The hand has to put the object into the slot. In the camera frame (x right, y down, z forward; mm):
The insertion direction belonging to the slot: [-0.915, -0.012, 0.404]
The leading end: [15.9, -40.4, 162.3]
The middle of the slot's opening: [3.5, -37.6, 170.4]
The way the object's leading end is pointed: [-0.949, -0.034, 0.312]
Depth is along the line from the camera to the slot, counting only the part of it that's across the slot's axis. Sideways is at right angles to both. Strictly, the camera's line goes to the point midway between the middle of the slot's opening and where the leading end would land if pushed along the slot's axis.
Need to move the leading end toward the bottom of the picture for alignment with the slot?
Yes
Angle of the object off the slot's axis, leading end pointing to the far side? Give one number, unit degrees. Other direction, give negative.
-5.1
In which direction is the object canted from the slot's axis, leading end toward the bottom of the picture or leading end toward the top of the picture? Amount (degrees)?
2.6° up
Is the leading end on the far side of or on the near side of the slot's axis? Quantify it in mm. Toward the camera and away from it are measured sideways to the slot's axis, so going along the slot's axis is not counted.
1.6 mm to the near side
